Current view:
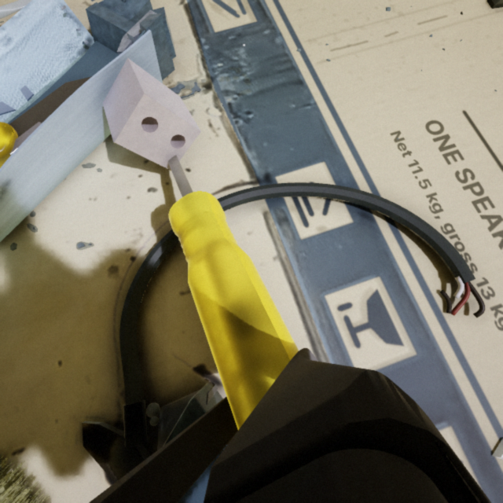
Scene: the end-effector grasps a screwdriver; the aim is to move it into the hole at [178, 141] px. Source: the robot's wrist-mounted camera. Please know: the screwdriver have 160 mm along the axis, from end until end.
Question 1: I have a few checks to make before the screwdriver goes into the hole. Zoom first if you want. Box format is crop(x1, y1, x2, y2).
crop(130, 110, 230, 210)
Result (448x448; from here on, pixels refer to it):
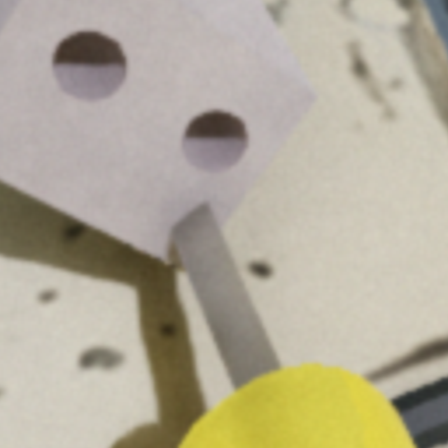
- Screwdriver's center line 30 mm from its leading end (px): [249, 359]

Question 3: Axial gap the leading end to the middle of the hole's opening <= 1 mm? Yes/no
Yes
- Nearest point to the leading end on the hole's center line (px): [216, 143]
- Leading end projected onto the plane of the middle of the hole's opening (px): [188, 214]

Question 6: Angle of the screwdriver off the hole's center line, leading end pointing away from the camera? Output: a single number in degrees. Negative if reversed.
1
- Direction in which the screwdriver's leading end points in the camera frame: [-0.39, -0.74, 0.55]
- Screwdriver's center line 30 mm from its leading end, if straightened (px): [254, 359]
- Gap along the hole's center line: 0.3 mm
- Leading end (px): [188, 216]
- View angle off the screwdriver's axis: 34°
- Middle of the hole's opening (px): [215, 141]

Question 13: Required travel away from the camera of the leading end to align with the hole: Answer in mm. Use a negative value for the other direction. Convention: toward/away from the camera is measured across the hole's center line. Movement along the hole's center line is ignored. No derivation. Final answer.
-7.9

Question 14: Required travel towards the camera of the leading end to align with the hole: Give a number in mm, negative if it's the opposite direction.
7.9

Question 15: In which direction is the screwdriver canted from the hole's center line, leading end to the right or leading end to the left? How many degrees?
Right, 1°
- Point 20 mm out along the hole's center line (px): [261, 232]

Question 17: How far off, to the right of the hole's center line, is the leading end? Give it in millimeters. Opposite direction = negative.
-7.2

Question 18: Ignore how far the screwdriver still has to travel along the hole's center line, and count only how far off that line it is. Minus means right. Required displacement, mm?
-7.2 mm
